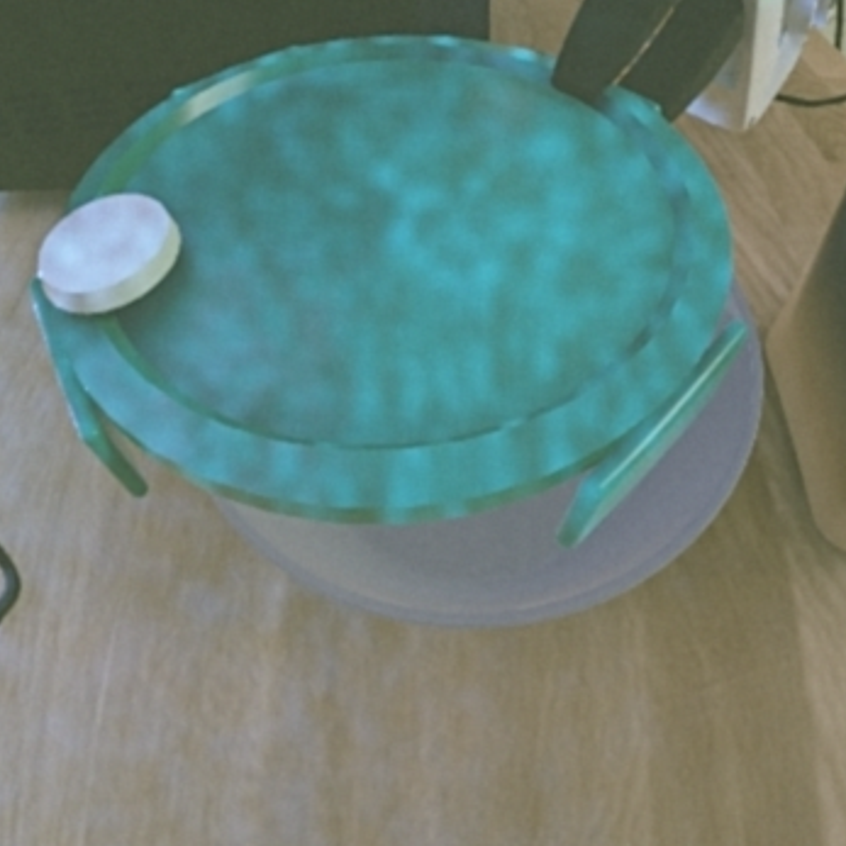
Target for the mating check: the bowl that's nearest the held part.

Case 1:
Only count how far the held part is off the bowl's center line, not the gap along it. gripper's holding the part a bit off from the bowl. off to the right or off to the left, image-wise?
to the left
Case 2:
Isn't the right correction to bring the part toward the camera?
Yes
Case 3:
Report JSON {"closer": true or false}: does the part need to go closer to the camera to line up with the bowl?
{"closer": true}
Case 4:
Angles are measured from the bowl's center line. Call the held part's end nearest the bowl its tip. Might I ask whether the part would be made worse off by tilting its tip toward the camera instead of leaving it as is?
Yes
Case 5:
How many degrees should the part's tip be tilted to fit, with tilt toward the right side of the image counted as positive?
2°
